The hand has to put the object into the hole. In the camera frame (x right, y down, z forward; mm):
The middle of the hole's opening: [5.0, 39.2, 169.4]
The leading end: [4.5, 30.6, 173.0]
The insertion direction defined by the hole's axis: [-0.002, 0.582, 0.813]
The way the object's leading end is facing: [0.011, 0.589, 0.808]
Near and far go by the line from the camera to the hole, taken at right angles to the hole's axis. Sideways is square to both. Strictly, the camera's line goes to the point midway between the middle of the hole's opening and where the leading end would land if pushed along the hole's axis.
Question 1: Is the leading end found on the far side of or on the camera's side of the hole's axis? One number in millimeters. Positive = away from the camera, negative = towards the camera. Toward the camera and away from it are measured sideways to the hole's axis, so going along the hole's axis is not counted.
9.1

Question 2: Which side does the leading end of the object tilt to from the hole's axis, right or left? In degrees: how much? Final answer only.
1° right

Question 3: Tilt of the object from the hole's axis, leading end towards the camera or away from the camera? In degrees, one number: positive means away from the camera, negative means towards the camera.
0

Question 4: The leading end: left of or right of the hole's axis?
left
